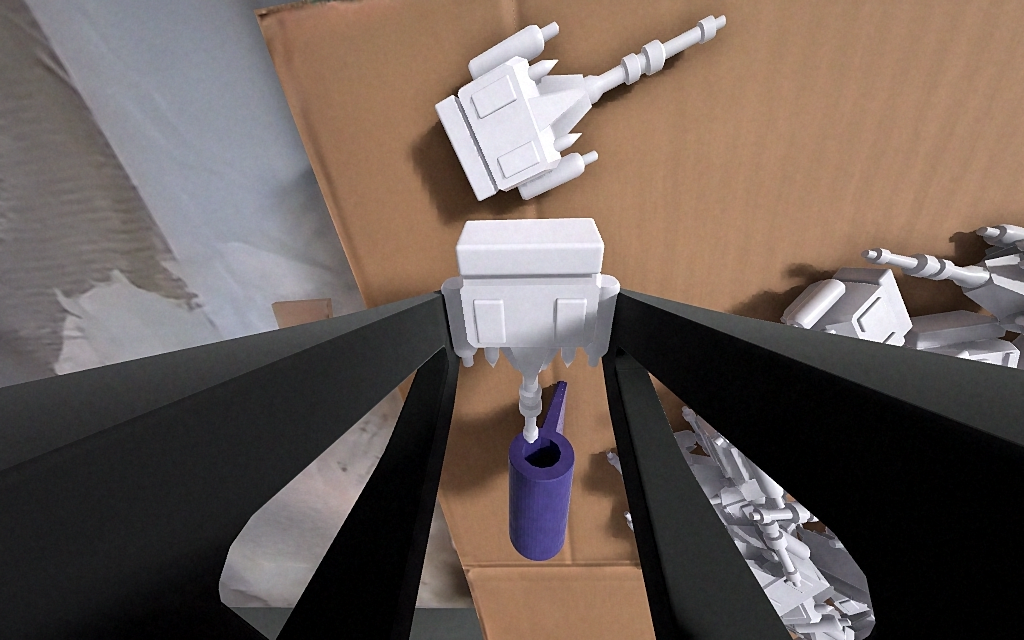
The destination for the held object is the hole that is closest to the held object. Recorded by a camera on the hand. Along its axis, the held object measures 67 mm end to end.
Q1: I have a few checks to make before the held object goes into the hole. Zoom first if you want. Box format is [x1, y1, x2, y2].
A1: [470, 320, 630, 480]
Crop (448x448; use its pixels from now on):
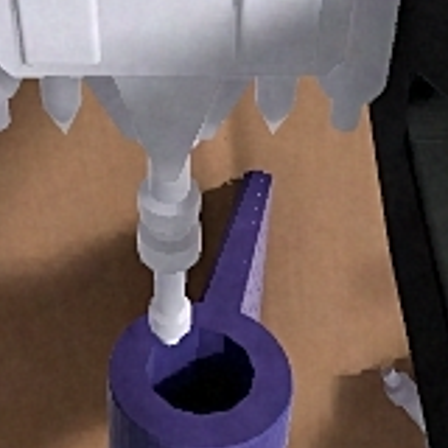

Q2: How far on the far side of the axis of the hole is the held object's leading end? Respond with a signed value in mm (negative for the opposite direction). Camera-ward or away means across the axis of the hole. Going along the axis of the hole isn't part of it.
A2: 0.3

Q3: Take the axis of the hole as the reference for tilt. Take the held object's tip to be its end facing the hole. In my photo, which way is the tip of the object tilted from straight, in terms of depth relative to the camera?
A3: Away from the camera

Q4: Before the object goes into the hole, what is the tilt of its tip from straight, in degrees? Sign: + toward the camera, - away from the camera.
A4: -10°

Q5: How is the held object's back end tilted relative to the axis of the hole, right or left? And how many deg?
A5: 1° left

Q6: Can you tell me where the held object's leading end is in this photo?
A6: [170, 335]

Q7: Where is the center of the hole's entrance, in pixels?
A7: [200, 369]

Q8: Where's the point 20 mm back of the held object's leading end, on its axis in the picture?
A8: [169, 210]

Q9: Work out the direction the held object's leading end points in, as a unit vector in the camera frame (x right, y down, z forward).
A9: [0.04, 0.80, 0.60]

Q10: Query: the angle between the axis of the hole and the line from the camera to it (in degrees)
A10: 42

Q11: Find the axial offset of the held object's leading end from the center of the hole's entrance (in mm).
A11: 4.3

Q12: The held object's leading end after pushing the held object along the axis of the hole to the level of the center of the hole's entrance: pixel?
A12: [169, 364]
